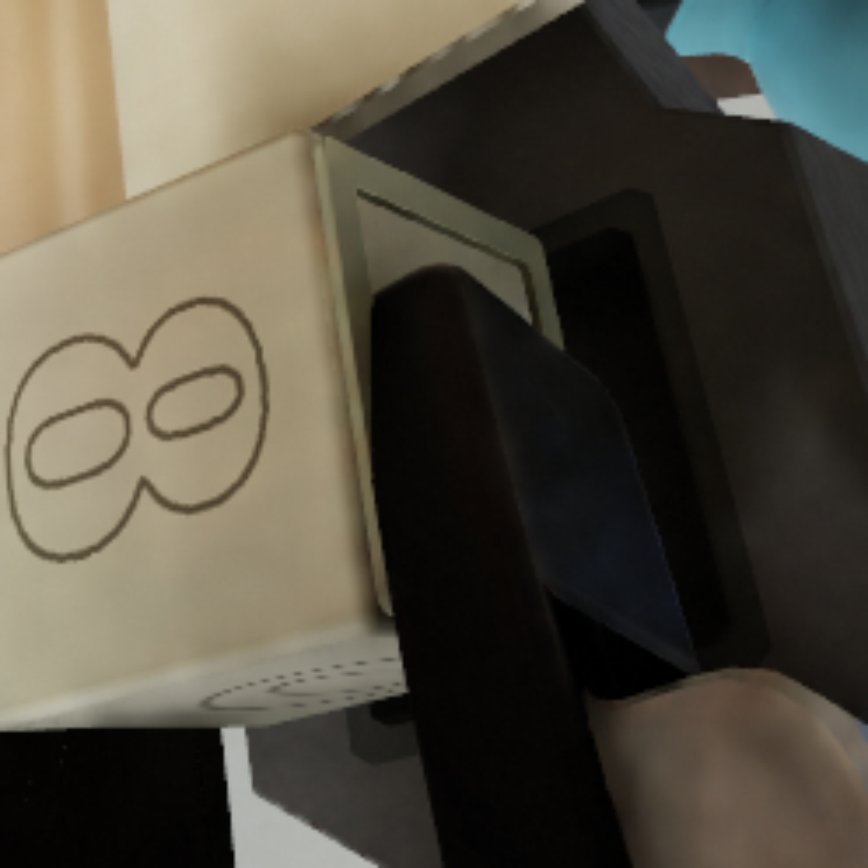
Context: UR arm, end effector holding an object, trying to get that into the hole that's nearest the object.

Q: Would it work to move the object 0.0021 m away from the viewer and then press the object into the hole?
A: No. Swing the object's rear end 3° toward the bottom of the picture and 7° away from the viewer, pivoting on its leading end. Then make that move, and guide it straight in.
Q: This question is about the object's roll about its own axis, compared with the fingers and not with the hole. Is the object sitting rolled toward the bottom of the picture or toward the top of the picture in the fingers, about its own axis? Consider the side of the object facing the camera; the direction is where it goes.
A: down
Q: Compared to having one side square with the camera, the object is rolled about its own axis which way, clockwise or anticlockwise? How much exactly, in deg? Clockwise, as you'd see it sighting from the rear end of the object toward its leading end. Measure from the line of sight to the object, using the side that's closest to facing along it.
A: 25° anticlockwise
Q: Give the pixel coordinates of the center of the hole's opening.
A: (499, 478)
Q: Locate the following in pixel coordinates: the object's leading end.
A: (399, 479)
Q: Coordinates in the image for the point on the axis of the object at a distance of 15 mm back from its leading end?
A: (281, 453)
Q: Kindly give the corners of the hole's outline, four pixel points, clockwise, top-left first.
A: (313, 354), (627, 219), (740, 639), (373, 731)
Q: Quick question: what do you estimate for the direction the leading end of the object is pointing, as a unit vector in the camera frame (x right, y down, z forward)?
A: [0.54, 0.33, 0.77]
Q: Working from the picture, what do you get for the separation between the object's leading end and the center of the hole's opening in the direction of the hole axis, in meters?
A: 0.0153
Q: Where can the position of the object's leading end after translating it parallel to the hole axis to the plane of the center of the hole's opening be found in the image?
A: (519, 492)
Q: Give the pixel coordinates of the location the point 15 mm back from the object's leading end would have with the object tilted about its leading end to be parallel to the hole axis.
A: (257, 464)
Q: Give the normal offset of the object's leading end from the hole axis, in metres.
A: 0.0023
